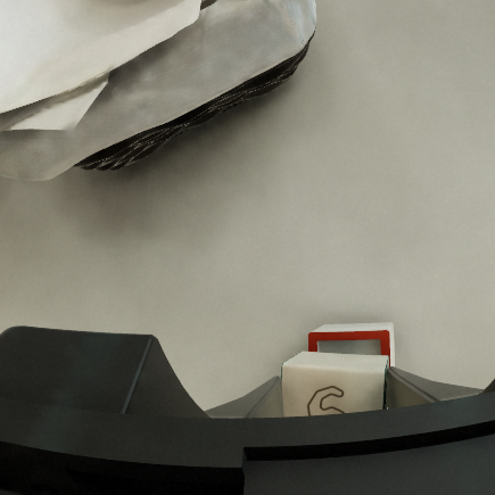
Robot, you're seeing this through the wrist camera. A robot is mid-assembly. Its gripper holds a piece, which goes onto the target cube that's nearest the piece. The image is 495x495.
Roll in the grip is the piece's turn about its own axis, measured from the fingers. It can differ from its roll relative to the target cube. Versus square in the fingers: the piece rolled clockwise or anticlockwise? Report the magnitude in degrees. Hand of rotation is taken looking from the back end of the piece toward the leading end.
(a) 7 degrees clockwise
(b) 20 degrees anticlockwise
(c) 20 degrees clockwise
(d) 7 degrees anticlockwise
a

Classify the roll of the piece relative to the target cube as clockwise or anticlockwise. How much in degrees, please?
4 degrees clockwise

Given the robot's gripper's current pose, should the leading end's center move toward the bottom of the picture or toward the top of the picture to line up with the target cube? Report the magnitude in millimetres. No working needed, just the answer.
7.0 mm up

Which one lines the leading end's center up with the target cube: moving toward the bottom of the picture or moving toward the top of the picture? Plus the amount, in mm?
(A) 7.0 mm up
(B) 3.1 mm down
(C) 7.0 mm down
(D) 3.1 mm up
A
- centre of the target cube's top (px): (349, 370)
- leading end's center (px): (343, 393)
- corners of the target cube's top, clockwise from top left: (307, 331), (389, 329), (392, 407), (309, 408)
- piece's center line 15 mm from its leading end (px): (337, 403)

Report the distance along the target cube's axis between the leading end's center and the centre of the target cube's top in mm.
Can't tell exactly from nearly end-on: roughly 0 to 18 mm. A side view would settle it.
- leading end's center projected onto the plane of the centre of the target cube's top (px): (347, 388)
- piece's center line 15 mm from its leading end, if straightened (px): (337, 403)
